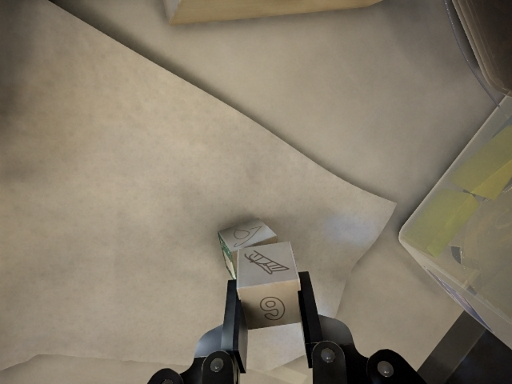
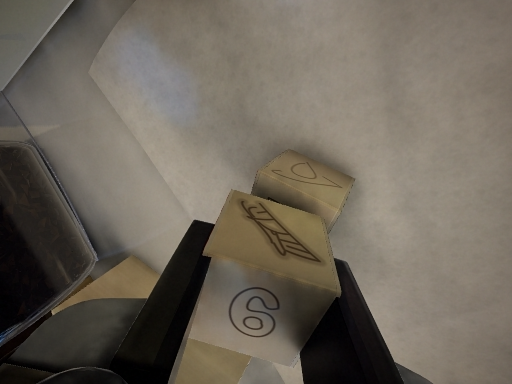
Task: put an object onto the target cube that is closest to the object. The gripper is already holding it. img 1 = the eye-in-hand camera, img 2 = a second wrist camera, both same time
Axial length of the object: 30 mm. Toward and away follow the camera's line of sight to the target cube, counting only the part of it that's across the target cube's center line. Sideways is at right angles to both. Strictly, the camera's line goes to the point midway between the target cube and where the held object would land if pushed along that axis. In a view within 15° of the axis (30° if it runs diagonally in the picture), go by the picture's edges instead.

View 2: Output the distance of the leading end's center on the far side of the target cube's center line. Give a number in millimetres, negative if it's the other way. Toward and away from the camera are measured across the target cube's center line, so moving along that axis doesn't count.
3.7
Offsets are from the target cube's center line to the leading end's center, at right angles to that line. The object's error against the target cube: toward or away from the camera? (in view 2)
Away
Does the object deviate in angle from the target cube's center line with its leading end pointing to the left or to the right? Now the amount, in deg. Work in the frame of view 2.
left, 19°
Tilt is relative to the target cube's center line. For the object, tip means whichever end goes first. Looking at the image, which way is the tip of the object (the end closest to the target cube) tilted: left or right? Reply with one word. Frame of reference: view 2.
left
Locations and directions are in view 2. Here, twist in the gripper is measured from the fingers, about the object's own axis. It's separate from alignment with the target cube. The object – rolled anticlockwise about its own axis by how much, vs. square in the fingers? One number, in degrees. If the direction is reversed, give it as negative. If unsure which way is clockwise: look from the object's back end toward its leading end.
1
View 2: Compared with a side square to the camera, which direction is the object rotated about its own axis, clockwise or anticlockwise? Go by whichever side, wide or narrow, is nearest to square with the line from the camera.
clockwise
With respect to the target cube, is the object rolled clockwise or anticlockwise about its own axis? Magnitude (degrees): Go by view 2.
0°
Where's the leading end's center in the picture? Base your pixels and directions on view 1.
[267, 264]
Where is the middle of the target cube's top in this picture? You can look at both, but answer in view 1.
[258, 264]
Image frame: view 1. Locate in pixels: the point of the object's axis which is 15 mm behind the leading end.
[269, 284]
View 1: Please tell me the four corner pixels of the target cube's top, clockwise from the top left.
[230, 252], [277, 234], [283, 275], [240, 293]
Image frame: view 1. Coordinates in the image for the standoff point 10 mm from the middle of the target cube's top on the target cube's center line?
[265, 273]
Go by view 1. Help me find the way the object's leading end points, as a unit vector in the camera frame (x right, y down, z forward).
[-0.05, -0.45, 0.89]
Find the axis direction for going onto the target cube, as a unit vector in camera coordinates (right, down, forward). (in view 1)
[-0.38, -0.28, 0.88]
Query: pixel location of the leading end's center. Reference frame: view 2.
[263, 238]
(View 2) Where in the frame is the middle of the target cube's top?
[282, 224]
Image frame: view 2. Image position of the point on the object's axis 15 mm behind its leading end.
[259, 271]
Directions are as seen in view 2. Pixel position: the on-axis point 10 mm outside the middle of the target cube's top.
[270, 239]
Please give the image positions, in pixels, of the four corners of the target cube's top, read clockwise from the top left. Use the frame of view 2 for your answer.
[257, 169], [341, 211], [305, 273], [238, 233]
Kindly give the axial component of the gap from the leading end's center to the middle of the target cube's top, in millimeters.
7.8 mm
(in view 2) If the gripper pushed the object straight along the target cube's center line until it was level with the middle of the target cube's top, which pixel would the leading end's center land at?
[273, 226]
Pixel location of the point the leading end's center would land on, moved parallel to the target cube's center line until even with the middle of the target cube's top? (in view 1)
[261, 258]
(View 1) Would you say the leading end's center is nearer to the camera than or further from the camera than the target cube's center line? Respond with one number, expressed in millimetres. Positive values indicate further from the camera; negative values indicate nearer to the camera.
-2.0
